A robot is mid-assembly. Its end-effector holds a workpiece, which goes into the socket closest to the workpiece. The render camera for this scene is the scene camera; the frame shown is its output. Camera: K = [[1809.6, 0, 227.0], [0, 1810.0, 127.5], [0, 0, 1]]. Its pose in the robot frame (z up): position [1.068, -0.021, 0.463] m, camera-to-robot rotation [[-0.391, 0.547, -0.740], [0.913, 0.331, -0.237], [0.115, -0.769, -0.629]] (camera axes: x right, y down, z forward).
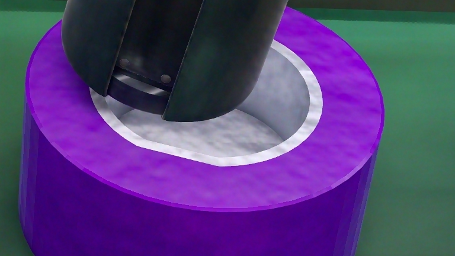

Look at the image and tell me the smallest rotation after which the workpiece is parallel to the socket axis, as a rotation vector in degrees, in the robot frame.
[10, 0, 0]
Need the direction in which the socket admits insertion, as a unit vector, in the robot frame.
[0.00, 0.00, -1.00]
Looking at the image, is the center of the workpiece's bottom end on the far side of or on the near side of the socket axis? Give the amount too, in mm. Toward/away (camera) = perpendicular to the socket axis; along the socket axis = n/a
Far side, 5.1 mm
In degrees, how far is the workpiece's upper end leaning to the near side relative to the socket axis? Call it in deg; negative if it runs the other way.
+4
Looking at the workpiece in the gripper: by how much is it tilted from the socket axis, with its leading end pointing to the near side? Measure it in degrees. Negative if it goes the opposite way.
-4
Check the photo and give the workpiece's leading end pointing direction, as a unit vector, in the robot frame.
[0.00, -0.17, -0.99]
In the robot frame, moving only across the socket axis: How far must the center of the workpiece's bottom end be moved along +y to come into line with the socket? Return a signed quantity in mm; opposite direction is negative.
+20.2
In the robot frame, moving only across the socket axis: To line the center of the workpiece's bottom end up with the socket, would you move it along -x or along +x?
-x
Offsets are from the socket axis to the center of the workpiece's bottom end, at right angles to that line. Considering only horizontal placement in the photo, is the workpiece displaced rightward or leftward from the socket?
It's displaced leftward.
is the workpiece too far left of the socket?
yes
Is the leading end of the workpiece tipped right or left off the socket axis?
Left
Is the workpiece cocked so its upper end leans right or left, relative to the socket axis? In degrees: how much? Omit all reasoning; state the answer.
Right, 9°
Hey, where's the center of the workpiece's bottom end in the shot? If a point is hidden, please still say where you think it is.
(158, 53)
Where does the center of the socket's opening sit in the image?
(206, 89)
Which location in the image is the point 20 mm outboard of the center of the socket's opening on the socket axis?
(212, 47)
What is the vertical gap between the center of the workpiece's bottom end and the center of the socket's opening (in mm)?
10.2 mm
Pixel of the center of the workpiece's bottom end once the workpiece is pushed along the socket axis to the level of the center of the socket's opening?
(156, 74)
